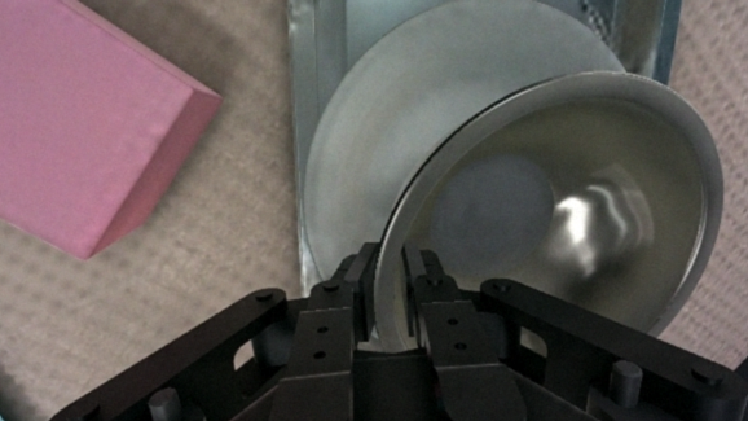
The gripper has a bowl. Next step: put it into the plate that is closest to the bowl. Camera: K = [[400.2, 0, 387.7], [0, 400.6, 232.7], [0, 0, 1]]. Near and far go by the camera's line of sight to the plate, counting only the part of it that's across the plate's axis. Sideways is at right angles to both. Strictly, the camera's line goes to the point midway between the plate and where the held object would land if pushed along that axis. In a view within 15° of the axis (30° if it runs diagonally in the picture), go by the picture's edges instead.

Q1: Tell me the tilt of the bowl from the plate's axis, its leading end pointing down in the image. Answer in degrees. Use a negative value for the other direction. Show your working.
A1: Leading end at (492, 218)
50 mm back along its center line: (553, 270)
If it were straight, that would be at (554, 250)
The difference has a component of 19.7 px down in the image
At about 2.77 px/mm, that's 19.7 / 2.77 = 7.1 mm
Its tail end leans asin(7.1 / 50) = 8° that way, so its leading end points up in the image
=> -8
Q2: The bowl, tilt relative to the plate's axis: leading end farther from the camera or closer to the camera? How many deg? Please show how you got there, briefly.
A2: Leading end at (492, 218)
50 mm back along its center line: (553, 270)
If it were straight, that would be at (554, 250)
The difference has a component of 10.3 px farther from the camera
At about 2.31 px/mm, that's 10.3 / 2.31 = 4.5 mm
Its tail end leans asin(4.5 / 50) = 5° that way, so its leading end points closer to the camera
=> 5 degrees closer
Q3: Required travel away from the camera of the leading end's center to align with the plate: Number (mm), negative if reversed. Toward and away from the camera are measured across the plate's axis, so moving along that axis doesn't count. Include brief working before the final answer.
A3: Leading end at (492, 218), plate at (491, 201)
Gap along the axis ≈ 10.5 mm
Pushed straight in, it lands at (482, 214)
Its miss has a component of 2.8 px closer to the camera
Scale that way ≈ 1.79 px/mm
Offset = 2.8 / 1.79 = 1.6 mm
=> 1.6
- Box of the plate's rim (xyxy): [314, 7, 644, 355]
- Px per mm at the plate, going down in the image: 2.0
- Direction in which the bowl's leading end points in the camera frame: [-0.22, -0.41, 0.88]
